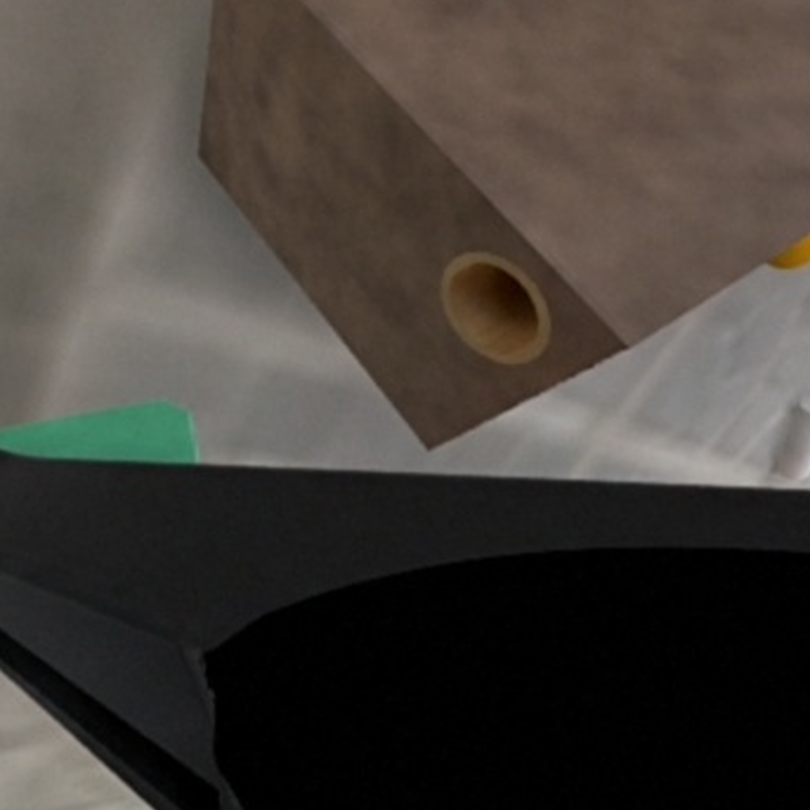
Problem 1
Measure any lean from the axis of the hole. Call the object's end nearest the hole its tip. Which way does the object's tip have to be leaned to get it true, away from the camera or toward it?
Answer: Away

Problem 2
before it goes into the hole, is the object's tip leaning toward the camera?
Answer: yes

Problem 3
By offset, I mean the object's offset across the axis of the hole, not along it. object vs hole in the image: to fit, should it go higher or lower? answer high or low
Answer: low

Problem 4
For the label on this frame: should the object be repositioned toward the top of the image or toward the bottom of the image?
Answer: Bottom

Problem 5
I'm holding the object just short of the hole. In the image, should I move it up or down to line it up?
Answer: down

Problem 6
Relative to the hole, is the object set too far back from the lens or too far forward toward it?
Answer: Too far back from the lens, 4 mm.

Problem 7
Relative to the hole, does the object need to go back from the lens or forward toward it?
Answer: Forward toward the lens, 4 mm.

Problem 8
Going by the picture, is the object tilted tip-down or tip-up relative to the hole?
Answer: tip-down

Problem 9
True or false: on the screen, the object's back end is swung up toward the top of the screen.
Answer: True

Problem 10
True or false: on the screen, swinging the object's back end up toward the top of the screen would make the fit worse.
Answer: True
